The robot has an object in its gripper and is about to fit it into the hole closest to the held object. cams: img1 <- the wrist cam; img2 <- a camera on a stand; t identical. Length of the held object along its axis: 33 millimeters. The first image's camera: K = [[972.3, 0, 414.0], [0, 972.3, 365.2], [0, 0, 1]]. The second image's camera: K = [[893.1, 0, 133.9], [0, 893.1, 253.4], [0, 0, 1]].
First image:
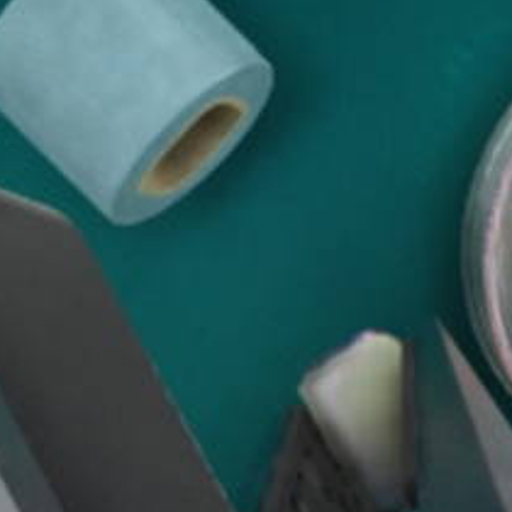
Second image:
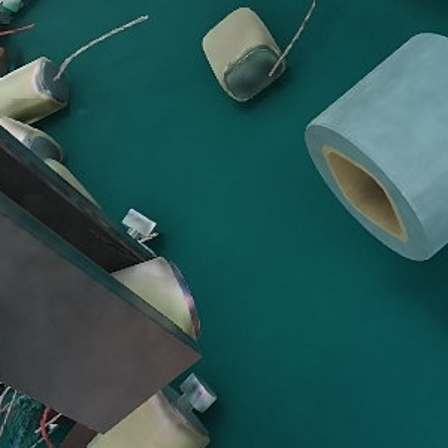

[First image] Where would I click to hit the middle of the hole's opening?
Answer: [195, 147]
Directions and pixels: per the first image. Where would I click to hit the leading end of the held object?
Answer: [345, 354]
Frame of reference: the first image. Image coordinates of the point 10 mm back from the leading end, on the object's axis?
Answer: [378, 412]
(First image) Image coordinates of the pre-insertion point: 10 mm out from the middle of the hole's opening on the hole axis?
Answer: [243, 195]
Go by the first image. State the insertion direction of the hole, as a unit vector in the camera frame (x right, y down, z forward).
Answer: [-0.71, -0.71, -0.03]
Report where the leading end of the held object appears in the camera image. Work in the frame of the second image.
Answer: [187, 299]
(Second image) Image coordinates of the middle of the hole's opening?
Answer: [364, 193]
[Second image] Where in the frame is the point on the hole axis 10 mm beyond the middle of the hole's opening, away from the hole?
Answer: [323, 228]
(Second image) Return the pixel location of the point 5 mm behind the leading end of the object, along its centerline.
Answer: [162, 308]
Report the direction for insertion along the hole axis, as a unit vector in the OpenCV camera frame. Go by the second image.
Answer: [0.77, -0.64, 0.06]
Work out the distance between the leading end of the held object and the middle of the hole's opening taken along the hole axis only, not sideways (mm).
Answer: 37
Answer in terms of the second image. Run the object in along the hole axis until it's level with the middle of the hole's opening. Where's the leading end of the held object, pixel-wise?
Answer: [340, 169]
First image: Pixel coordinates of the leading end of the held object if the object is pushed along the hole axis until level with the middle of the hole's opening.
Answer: [163, 172]
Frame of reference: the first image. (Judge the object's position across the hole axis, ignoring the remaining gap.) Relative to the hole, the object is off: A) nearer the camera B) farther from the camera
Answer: A
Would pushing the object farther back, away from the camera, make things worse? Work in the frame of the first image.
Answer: No
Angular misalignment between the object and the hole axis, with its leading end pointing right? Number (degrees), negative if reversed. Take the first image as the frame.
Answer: 14
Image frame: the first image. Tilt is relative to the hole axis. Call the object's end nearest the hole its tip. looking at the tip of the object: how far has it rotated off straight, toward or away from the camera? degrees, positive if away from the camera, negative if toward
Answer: +14°
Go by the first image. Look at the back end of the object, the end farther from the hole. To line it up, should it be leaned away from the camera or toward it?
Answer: Away
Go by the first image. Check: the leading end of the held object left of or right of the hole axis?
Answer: left
